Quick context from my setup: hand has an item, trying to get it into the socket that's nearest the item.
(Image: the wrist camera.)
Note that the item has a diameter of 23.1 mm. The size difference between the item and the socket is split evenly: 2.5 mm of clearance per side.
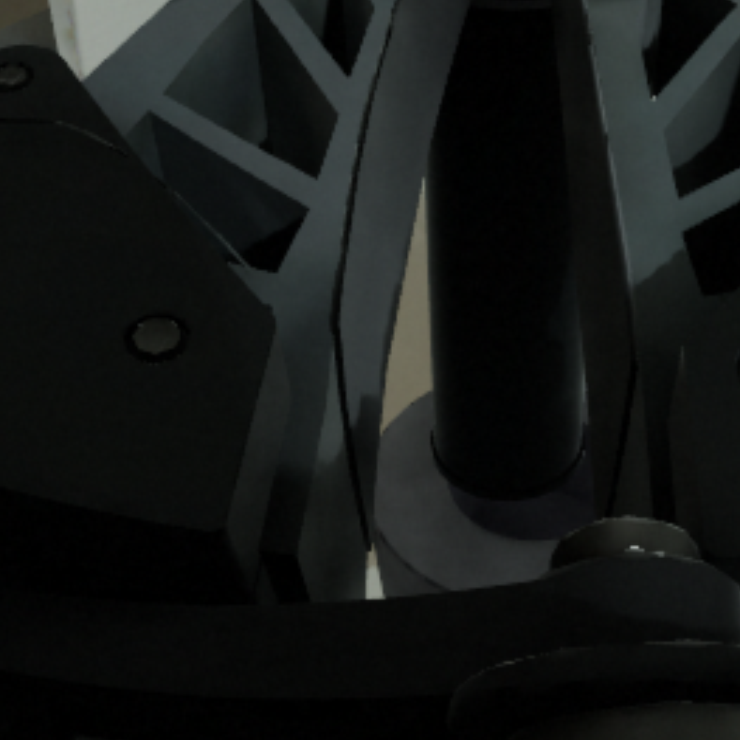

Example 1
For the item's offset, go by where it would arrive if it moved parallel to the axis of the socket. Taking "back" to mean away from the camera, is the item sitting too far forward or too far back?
too far forward

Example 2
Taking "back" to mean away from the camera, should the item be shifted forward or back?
back

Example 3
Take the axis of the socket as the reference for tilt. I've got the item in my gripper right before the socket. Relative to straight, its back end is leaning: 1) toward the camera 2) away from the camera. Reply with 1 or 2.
2

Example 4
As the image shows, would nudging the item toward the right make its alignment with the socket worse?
No
